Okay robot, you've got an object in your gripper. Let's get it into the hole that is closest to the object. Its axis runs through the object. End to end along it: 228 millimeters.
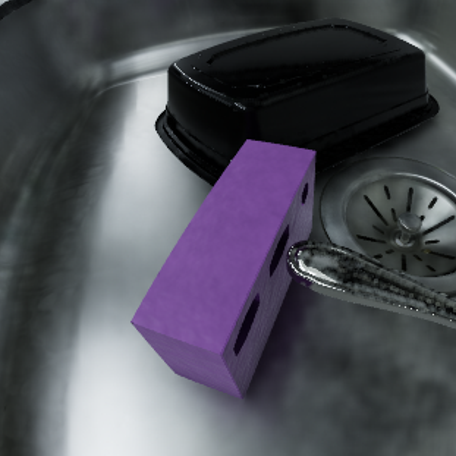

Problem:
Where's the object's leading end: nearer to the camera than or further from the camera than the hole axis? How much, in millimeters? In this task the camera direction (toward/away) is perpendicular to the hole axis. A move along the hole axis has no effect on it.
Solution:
Hard to tell from this view: somewhere between 6.0 mm nearer and 5.0 mm further. A closer look or another angle would help.
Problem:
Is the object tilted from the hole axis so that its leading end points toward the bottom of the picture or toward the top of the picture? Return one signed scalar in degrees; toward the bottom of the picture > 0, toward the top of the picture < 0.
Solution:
-3.2
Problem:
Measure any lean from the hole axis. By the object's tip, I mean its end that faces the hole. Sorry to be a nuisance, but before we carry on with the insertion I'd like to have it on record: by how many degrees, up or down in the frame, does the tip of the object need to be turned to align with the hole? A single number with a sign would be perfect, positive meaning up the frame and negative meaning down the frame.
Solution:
-3.2°
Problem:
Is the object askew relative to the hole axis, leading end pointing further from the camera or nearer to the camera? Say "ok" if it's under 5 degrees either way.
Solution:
ok
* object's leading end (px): (287, 254)
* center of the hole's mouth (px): (279, 250)
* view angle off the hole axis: 77.0 degrees
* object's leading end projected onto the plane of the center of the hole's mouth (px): (279, 252)
